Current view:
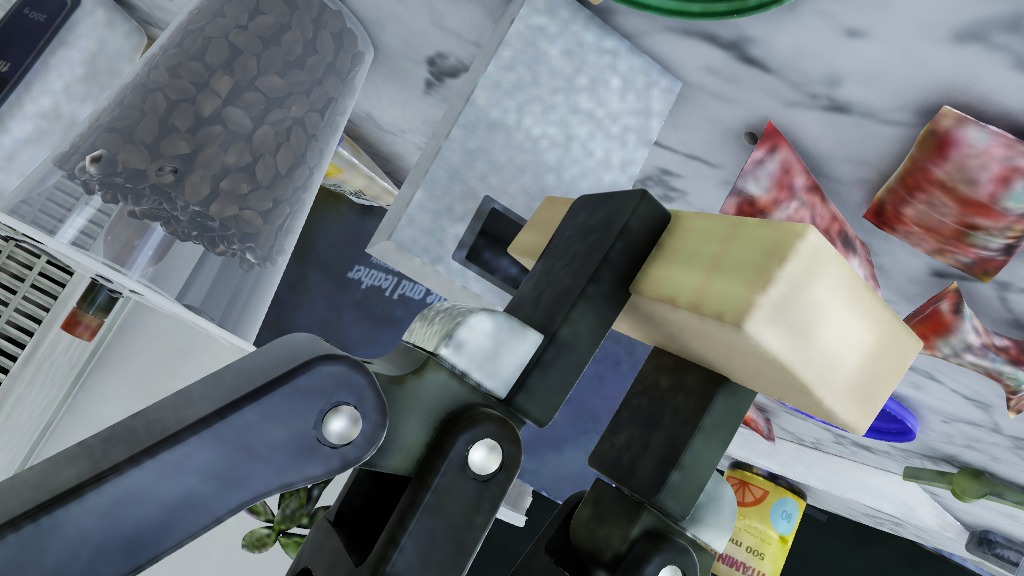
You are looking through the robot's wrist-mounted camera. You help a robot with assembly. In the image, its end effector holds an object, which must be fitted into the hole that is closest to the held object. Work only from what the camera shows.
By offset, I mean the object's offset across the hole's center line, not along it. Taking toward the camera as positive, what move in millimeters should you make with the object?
-4 mm
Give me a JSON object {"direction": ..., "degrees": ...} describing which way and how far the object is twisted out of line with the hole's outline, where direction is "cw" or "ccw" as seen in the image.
{"direction": "cw", "degrees": 6}
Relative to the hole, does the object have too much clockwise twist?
Yes.
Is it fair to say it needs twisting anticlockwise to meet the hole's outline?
Yes
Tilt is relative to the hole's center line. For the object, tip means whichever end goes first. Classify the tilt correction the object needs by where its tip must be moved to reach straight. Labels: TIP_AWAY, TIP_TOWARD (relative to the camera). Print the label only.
TIP_TOWARD
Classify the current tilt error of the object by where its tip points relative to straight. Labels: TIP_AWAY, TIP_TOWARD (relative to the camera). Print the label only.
TIP_AWAY
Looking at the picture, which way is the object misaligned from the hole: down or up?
Down
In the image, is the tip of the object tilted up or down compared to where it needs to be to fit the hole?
up
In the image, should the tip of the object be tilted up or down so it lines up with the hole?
down
